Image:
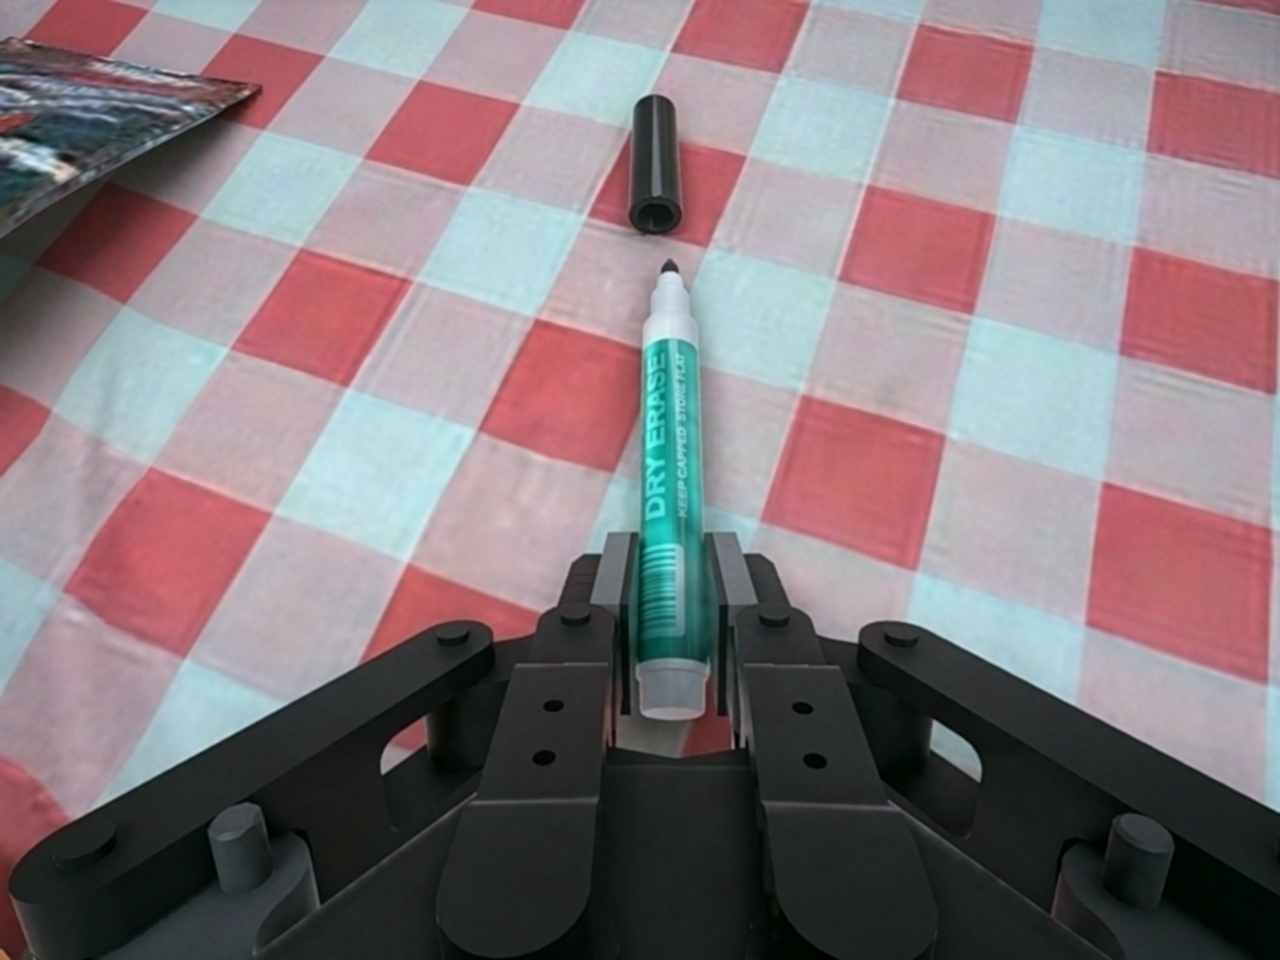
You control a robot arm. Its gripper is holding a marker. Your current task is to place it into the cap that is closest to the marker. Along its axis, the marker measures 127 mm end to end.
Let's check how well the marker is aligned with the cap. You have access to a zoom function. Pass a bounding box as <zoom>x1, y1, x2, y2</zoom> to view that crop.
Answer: <zoom>560, 110, 780, 330</zoom>
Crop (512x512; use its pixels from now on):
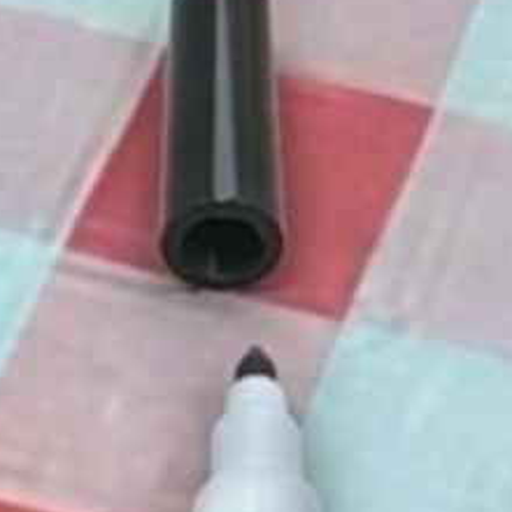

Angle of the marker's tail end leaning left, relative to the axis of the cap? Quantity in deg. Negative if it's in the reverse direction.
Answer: 1

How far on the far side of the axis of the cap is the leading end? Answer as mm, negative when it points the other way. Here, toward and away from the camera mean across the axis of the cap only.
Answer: -2

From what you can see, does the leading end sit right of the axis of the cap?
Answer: Yes

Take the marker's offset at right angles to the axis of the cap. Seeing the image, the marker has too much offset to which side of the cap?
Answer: The right

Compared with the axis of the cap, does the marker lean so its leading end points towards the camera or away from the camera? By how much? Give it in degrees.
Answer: Away, 7°
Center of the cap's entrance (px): (222, 248)
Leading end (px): (255, 348)
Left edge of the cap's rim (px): (179, 249)
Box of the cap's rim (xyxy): [180, 216, 263, 278]
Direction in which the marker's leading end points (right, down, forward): [0.02, -0.86, 0.50]
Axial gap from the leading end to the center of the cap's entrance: 18 mm
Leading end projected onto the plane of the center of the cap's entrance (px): (253, 234)
